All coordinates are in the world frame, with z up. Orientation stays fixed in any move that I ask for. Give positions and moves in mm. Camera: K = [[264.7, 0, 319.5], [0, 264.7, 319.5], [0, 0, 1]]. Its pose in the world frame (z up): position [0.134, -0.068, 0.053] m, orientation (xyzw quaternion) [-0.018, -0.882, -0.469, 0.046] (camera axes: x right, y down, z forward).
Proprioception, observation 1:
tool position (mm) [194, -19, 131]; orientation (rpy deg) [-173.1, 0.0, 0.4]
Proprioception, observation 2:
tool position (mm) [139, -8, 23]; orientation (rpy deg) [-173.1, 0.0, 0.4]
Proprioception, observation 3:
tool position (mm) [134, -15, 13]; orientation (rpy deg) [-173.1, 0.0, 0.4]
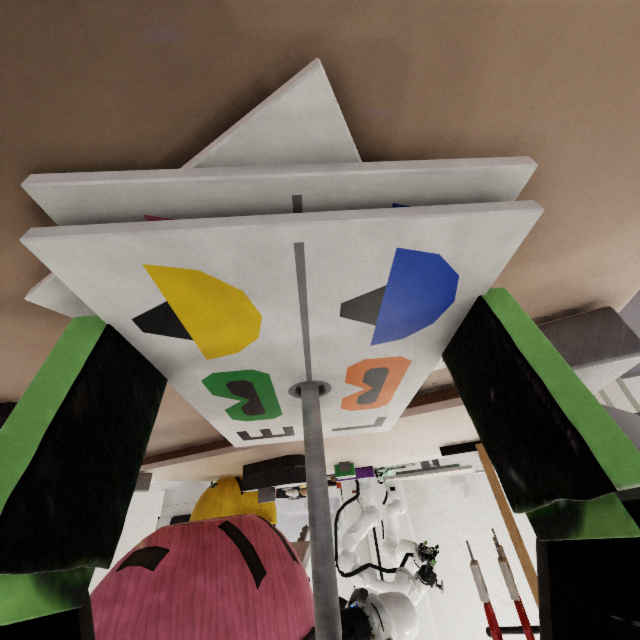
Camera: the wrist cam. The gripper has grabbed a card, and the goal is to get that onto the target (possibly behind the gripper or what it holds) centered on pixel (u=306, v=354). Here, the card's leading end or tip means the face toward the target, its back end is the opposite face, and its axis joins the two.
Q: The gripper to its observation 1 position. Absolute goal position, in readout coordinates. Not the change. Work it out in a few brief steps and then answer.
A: Now at [134, -15, 13]
Move by [60, -4, 118]
x: 134 + 60 = 194
y: -15 - 4 = -19
z: 13 + 118 = 131
Final answer: [194, -19, 131]
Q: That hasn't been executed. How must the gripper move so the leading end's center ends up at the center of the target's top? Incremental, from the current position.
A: [0, -4, -7]
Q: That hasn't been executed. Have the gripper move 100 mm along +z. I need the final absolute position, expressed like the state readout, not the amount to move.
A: [134, -15, 113]
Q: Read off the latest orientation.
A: [-173.1, 0.0, 0.4]
